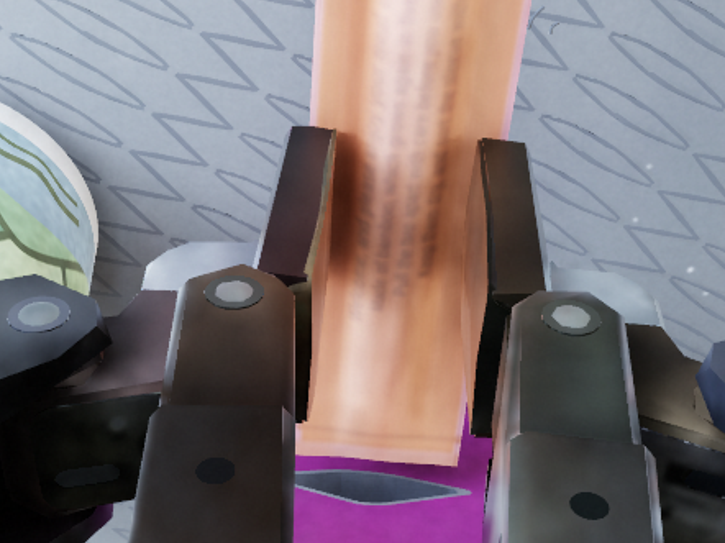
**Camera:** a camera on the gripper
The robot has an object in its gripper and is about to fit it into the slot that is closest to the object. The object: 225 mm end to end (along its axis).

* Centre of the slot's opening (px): (373, 488)
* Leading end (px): (375, 459)
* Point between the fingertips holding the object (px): (404, 192)
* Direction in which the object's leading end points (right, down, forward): [-0.06, 0.80, 0.60]
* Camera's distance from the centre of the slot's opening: 19.9 cm
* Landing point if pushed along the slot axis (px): (372, 495)

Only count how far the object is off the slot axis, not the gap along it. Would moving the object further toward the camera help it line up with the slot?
No

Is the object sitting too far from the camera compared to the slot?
No

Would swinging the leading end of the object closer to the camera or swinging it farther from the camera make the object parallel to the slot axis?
Farther

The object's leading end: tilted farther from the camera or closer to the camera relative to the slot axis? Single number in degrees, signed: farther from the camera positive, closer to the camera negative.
-2

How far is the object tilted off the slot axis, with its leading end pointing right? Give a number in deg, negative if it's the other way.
0
